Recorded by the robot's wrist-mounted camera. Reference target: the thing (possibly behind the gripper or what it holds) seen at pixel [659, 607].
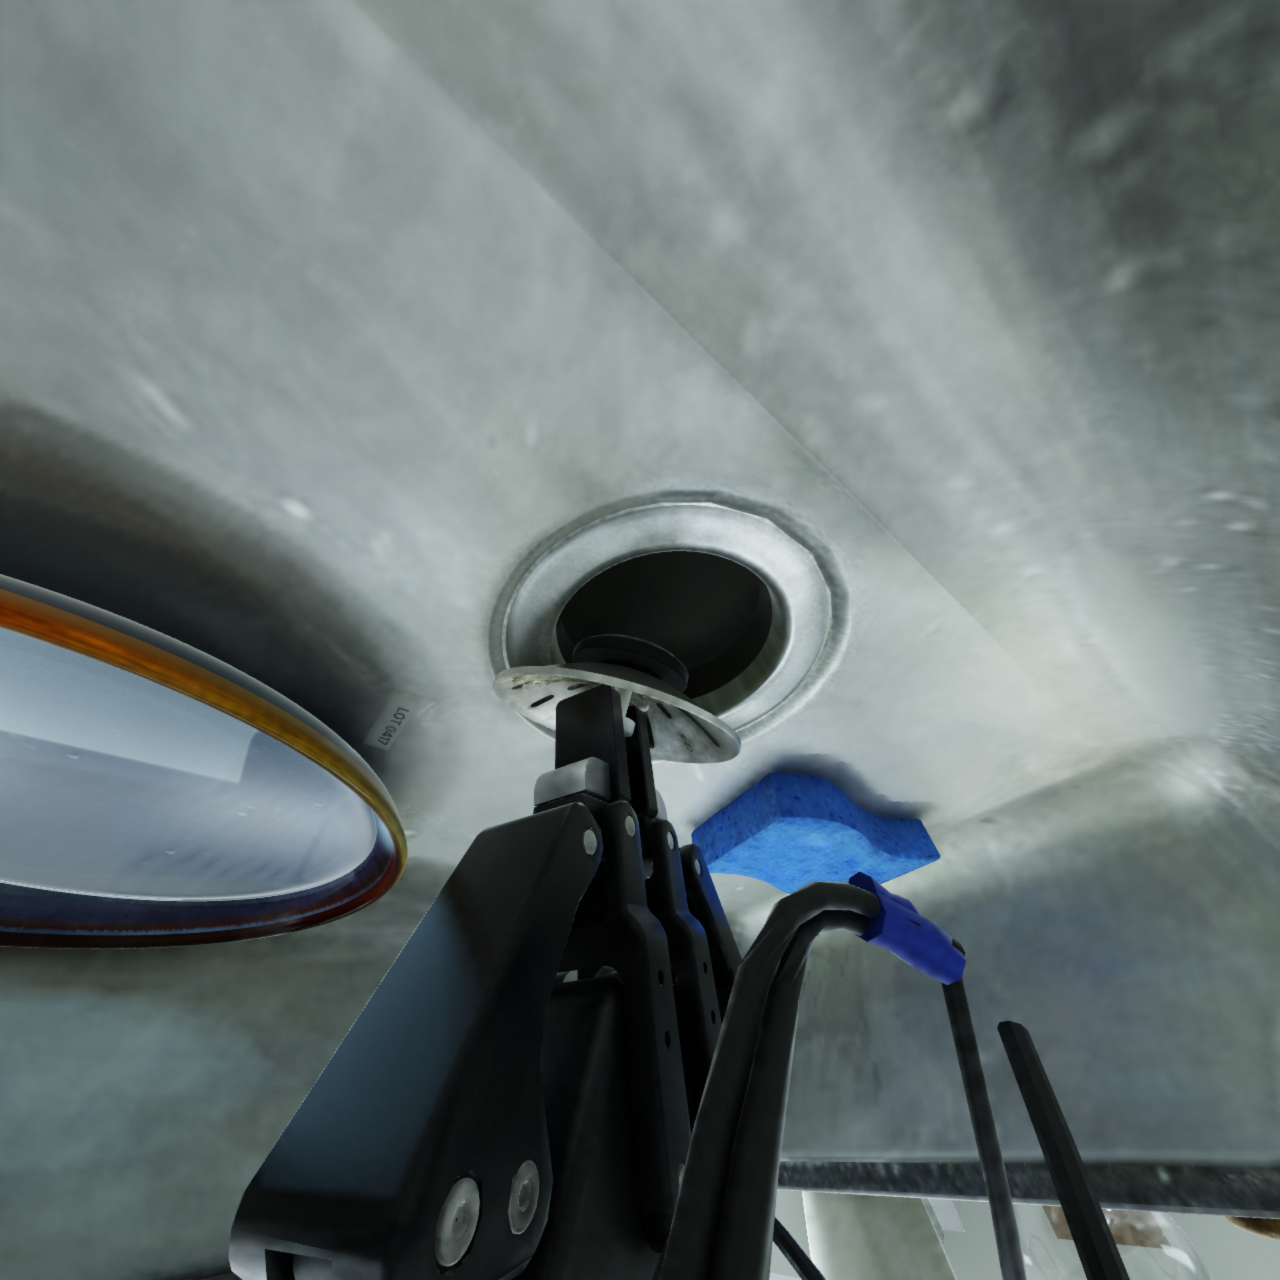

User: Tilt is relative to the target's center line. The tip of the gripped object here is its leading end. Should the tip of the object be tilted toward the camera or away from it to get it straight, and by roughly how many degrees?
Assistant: Away from the camera, 20°

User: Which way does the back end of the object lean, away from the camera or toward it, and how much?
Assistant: Away from the camera, 20 degrees.

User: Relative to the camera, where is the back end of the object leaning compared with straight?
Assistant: Away from the camera

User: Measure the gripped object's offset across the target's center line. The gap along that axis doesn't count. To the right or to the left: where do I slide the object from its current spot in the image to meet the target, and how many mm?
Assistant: To the right, 12.9 mm

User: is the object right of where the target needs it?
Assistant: no

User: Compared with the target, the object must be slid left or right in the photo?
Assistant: Right

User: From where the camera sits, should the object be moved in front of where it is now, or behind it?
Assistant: behind

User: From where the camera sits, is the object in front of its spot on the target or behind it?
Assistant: in front

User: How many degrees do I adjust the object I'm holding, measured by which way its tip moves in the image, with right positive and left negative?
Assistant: -20°

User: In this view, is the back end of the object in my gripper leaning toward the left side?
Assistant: Yes

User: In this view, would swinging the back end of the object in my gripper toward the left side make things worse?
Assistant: Yes
